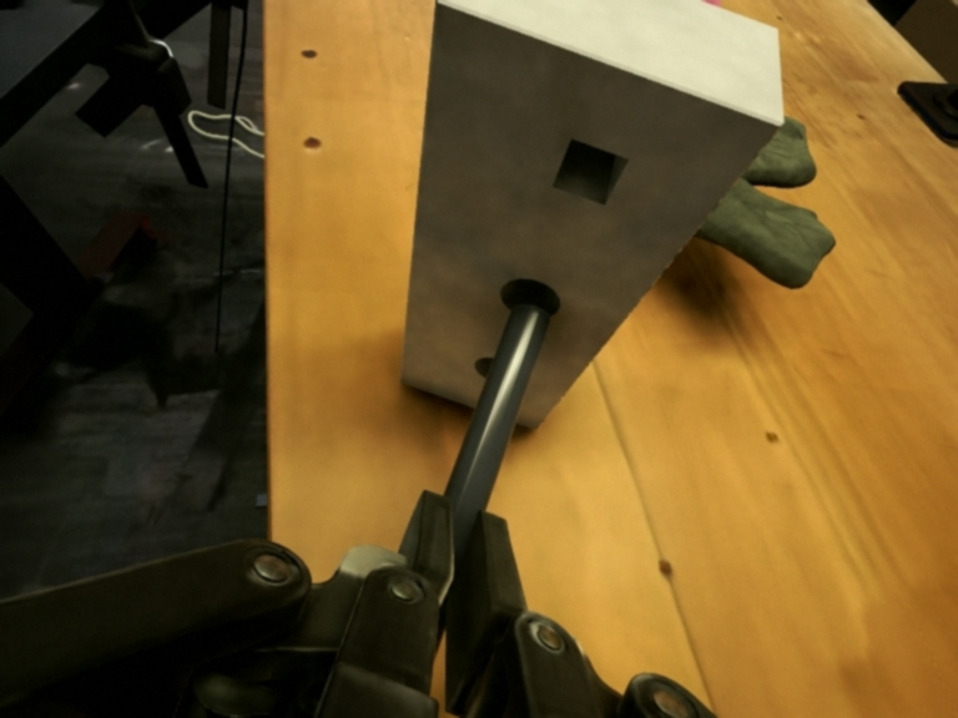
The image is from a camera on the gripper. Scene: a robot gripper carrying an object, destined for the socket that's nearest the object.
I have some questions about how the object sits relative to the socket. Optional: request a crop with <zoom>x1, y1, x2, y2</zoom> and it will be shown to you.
<zoom>430, 220, 650, 440</zoom>
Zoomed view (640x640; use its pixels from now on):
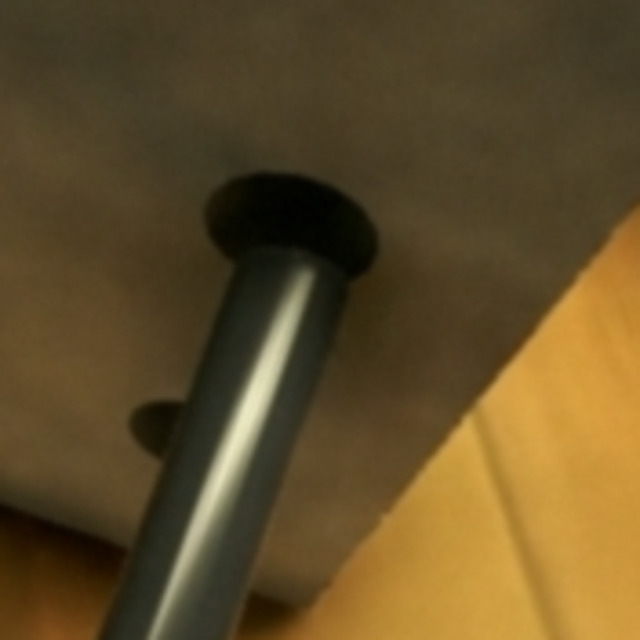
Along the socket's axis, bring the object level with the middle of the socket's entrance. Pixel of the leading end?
[305, 241]
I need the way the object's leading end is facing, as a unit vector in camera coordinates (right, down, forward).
[0.33, -0.90, 0.28]
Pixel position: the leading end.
[298, 264]
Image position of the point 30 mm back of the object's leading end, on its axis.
[197, 553]
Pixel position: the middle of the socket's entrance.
[290, 232]
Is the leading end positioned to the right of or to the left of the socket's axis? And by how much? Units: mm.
Right, 1.6 mm
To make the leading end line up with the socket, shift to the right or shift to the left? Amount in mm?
Left, 1.6 mm
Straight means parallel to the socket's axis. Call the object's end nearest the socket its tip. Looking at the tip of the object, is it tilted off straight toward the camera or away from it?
Toward
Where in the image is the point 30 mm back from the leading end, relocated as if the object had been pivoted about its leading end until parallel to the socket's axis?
[220, 532]
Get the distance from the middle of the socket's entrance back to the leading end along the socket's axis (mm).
2.9 mm
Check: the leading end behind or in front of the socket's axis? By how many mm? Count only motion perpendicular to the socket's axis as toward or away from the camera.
Behind, 0.7 mm
